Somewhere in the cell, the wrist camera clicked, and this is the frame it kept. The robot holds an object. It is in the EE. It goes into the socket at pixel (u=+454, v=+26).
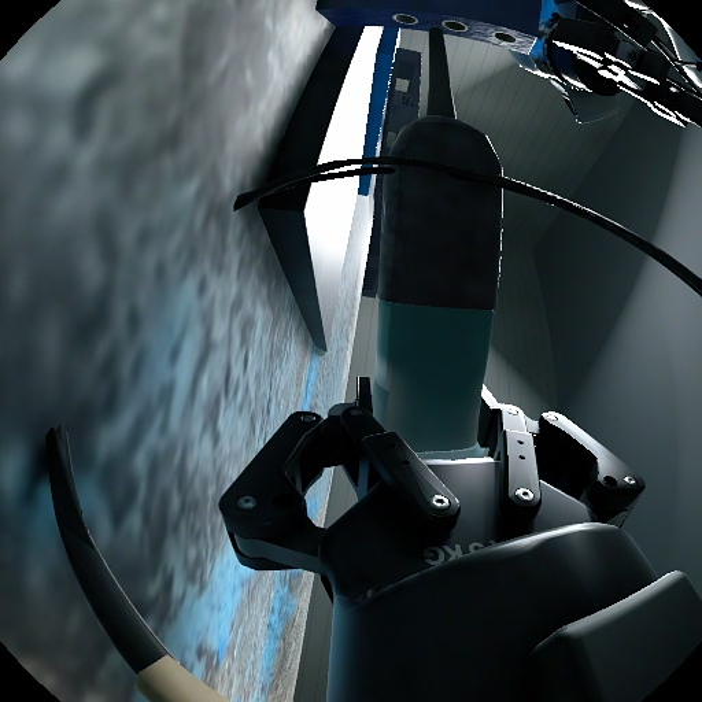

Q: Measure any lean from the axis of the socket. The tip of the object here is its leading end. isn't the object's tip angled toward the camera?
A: no
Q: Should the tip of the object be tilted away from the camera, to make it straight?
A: No
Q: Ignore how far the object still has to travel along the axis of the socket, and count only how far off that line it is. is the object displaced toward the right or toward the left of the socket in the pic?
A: toward the left
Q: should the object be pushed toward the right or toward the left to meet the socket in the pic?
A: toward the right
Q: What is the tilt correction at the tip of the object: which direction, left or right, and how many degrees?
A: Right, 10°
